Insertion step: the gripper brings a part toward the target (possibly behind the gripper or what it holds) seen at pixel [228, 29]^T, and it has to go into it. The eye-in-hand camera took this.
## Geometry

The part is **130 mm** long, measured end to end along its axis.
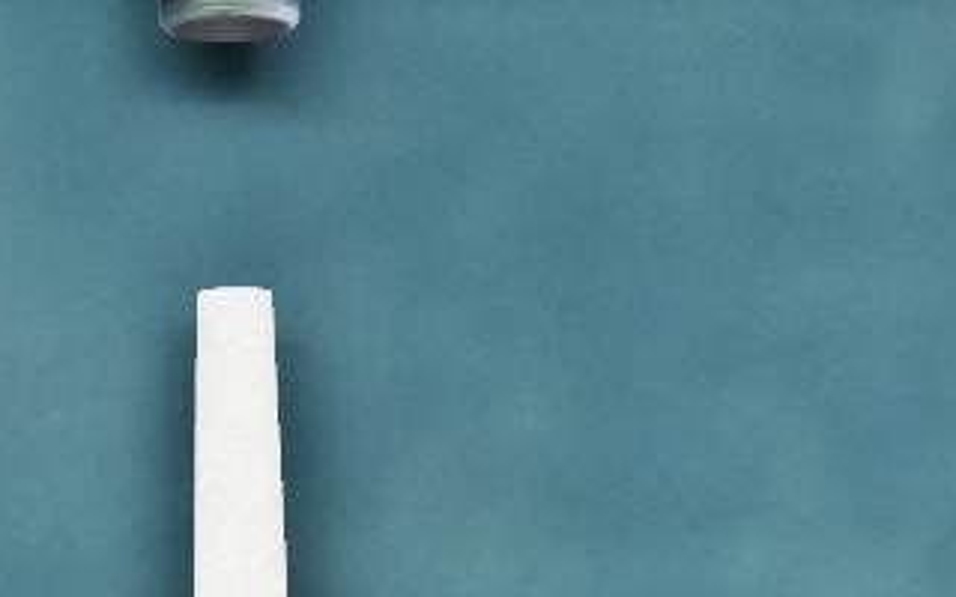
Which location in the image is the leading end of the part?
[234, 293]

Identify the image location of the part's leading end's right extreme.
[272, 292]

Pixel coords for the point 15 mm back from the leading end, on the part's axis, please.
[237, 479]

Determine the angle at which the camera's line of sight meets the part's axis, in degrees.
81

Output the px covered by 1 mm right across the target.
12.7

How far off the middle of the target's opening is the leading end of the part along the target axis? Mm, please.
20.4 mm

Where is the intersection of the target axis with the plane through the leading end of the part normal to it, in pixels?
[231, 293]

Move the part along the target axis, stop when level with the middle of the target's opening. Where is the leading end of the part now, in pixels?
[231, 29]

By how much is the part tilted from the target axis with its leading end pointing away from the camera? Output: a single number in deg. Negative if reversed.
+7

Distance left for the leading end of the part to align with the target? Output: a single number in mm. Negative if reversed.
+0.2

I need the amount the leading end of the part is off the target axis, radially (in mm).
0.3
